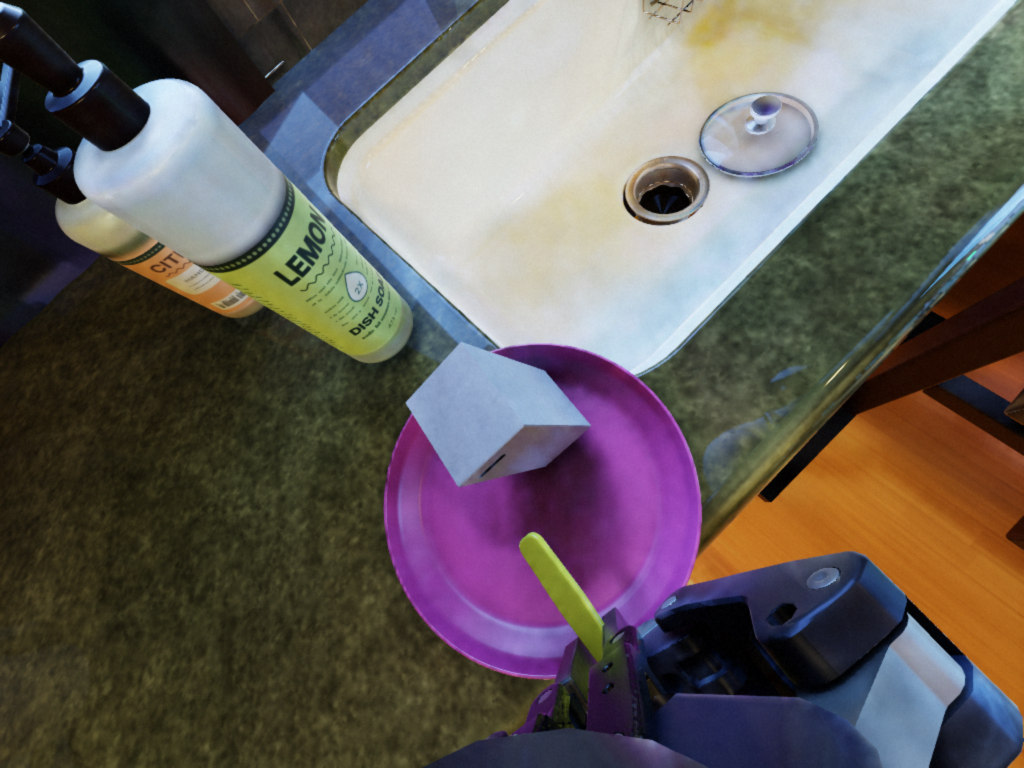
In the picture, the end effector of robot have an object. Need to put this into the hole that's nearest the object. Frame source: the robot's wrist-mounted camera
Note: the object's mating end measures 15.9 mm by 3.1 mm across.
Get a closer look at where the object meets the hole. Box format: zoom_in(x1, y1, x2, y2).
zoom_in(400, 340, 690, 630)
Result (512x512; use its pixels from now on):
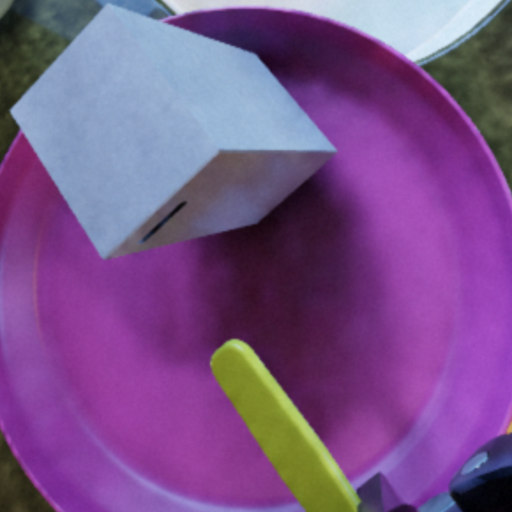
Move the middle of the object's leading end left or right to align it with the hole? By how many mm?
right, 5 mm
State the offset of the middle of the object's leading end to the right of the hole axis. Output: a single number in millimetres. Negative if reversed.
-5
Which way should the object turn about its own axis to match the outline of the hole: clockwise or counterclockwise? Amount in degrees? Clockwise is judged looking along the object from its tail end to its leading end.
clockwise, 23°
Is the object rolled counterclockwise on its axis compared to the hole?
yes
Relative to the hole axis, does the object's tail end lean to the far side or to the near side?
far side
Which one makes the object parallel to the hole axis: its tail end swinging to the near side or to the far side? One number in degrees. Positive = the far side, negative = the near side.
-4
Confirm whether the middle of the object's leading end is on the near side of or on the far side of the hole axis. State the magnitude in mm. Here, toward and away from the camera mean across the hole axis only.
far side, 2 mm
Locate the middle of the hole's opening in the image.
[162, 222]
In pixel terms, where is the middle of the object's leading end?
[221, 346]
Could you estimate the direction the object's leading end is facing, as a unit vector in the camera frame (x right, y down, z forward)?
[-0.59, -0.74, 0.31]
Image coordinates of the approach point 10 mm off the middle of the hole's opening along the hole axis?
[185, 256]
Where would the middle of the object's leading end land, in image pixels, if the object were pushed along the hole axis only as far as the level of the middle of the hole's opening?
[147, 235]
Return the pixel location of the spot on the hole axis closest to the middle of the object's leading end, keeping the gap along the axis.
[237, 333]
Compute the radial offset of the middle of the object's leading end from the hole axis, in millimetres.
5 mm
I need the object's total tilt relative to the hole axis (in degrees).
4°
